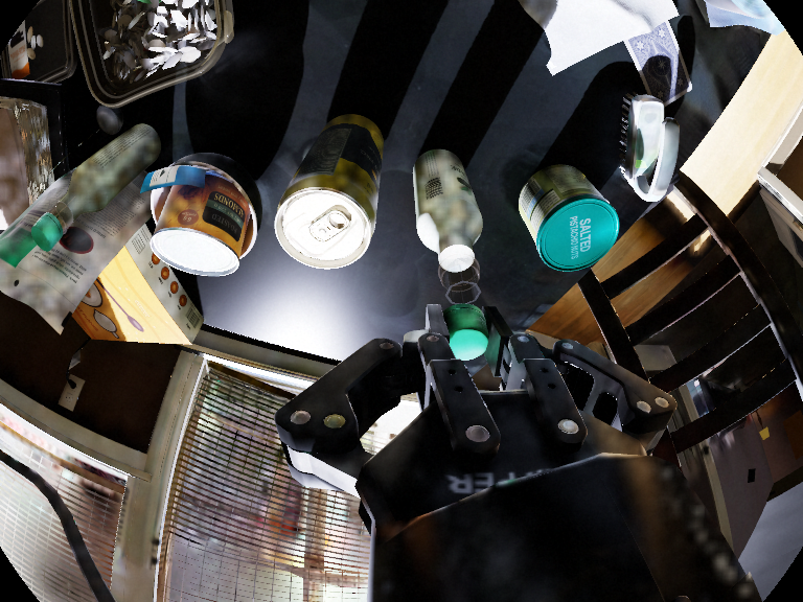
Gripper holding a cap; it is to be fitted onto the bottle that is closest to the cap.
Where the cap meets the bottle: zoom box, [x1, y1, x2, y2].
[400, 260, 510, 370]
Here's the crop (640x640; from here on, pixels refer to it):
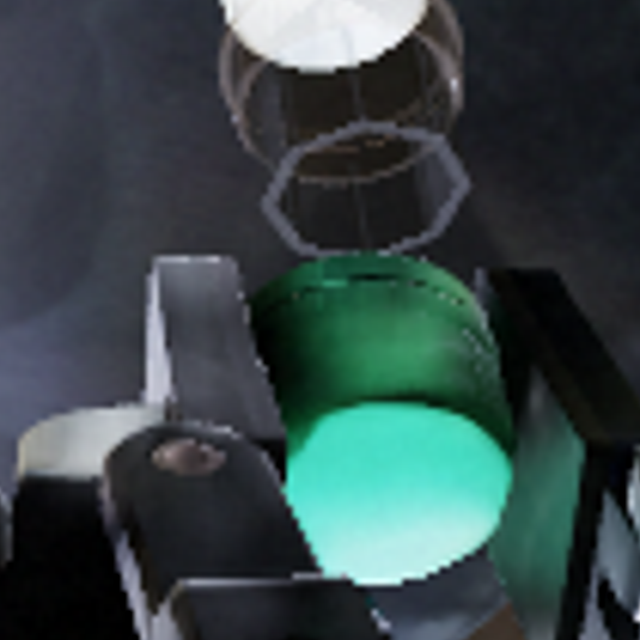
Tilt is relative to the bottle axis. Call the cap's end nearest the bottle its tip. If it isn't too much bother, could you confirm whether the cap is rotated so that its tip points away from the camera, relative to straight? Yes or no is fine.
Yes
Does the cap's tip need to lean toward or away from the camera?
It needs to lean toward the camera.
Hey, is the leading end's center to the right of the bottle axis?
No
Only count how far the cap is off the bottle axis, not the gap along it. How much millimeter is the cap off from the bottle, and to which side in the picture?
4 mm to the left
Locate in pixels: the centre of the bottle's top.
[364, 194]
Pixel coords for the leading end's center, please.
[353, 355]
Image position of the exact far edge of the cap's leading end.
[369, 447]
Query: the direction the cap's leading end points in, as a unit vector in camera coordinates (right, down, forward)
[0.02, -0.64, 0.77]
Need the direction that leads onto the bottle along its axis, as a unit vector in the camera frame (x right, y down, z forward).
[-0.01, -0.74, 0.67]
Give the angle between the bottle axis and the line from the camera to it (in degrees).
48°
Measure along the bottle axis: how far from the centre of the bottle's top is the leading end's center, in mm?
19 mm
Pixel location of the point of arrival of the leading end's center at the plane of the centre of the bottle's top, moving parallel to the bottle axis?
[328, 202]
